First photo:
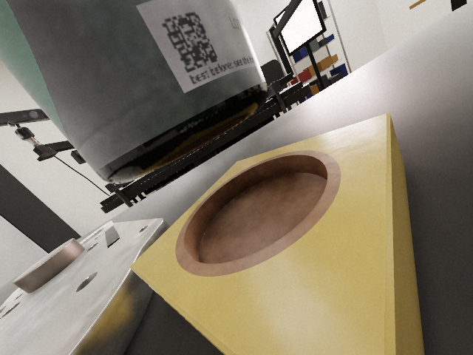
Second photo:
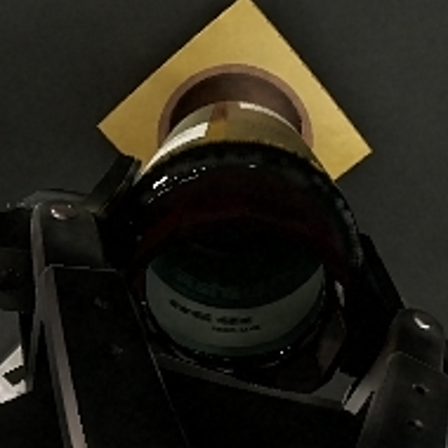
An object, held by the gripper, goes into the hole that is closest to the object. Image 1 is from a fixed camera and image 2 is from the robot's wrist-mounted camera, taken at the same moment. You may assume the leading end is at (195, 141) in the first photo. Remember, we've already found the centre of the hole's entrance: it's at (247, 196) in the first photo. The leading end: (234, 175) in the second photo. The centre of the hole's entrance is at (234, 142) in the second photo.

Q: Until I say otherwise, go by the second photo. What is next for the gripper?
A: Tilt the object's tail end 4° away from the viewer, pivoting on its leading end. Shift the object 2 mm to the left and 6 mm toward the viewer. Then guide it straight in.
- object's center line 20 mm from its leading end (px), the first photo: (164, 90)
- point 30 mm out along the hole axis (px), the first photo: (210, 137)
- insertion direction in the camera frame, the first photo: [0.51, 0.80, 0.31]
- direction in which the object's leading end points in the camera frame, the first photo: [0.45, 0.83, 0.34]
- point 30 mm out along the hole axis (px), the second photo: (232, 161)
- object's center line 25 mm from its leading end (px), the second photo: (234, 193)
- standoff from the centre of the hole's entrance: 32 mm
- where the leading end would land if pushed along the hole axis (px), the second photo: (236, 153)
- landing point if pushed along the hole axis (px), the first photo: (237, 204)
